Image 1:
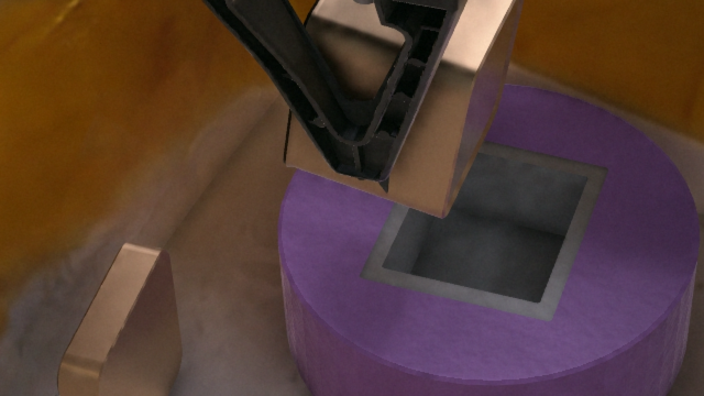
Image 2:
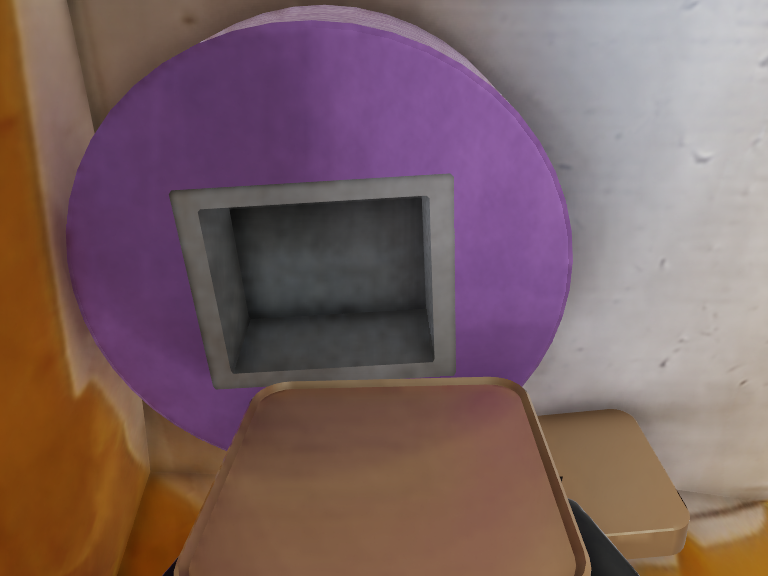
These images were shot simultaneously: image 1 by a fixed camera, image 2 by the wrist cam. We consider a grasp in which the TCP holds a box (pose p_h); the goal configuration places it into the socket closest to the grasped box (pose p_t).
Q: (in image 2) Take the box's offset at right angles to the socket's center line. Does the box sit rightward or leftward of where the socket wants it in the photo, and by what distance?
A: Rightward, 15.0 mm
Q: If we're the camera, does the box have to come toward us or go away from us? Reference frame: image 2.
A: toward us
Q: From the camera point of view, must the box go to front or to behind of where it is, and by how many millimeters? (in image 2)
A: To front, 19.0 mm
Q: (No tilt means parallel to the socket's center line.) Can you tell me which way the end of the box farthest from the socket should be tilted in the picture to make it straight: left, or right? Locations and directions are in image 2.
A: Right
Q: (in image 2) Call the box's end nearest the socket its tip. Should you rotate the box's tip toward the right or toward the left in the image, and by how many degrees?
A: Toward the left, 4°
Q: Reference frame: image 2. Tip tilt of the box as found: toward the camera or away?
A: As found, the tip is tilted 8° away from the camera.
